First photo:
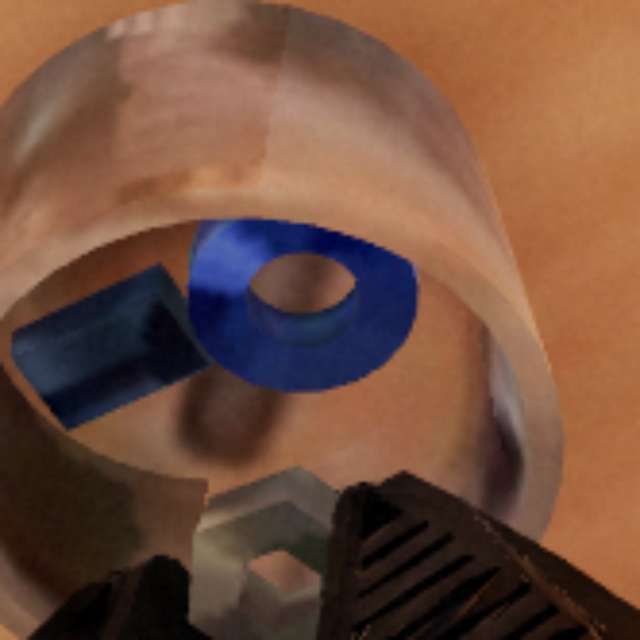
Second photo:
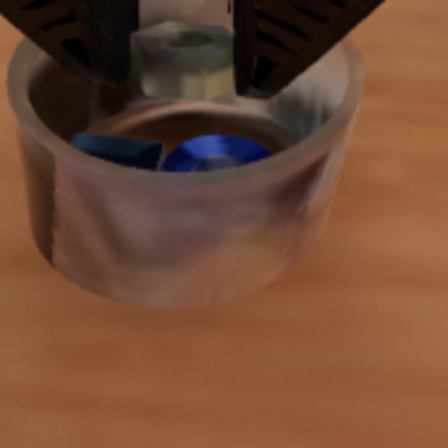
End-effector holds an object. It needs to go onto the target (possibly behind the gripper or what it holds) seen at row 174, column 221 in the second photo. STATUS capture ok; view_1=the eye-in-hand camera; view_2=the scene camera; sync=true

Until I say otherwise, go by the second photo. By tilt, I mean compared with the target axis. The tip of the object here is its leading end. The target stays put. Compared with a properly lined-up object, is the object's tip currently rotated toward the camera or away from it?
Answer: The tip is rotated 16.0° toward the camera.

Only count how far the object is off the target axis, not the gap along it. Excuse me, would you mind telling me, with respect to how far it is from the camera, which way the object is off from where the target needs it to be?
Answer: Too near the camera

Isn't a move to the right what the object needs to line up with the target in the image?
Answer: Yes

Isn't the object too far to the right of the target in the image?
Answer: No
